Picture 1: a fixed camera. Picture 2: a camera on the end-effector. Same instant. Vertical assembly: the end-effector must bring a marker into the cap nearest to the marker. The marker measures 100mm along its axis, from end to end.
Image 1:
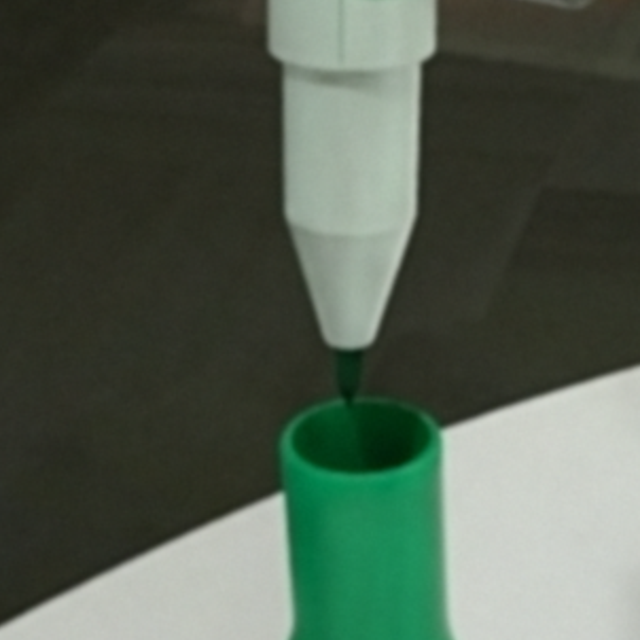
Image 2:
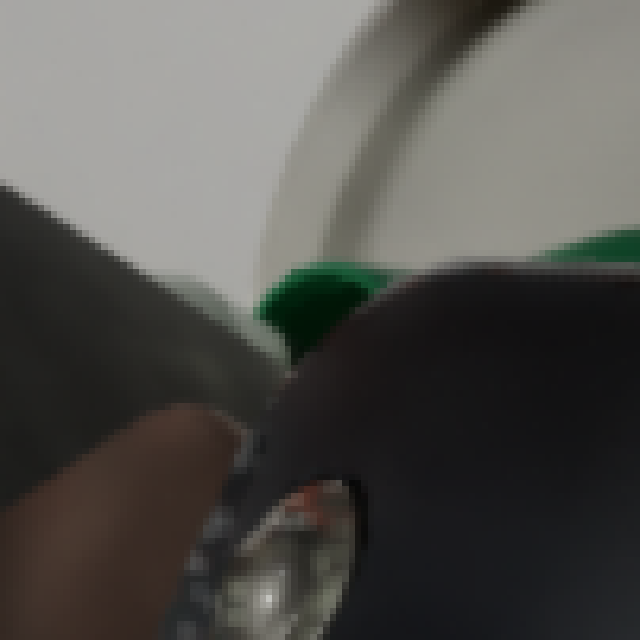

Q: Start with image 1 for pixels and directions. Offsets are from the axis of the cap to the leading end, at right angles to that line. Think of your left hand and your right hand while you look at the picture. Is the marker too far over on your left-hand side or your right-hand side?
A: It's too far over on the left-hand side.
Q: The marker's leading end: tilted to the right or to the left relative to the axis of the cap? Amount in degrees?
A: 3 degrees left
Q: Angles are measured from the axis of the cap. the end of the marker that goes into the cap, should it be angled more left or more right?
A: right
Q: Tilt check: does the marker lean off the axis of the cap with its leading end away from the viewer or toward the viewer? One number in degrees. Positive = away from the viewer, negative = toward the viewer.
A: -4
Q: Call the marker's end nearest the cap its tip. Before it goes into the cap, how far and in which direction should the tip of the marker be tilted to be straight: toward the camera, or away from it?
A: 4° away from the camera
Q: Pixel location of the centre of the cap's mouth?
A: [360, 436]
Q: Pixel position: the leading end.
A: [348, 408]
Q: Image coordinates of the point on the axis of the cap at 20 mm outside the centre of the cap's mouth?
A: [346, 162]
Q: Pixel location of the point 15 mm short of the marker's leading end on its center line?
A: [349, 197]
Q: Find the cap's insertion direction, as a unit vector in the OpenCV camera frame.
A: [0.09, 0.91, 0.41]
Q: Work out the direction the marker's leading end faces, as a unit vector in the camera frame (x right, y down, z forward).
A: [0.03, 0.94, 0.34]
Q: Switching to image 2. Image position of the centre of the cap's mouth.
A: [323, 370]
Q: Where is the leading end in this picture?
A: [312, 355]
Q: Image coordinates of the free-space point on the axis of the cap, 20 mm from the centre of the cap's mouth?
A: [84, 358]
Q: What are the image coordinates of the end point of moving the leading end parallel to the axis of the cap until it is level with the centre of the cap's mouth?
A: [333, 356]
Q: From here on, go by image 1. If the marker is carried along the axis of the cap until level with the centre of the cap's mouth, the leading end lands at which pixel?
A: [349, 433]
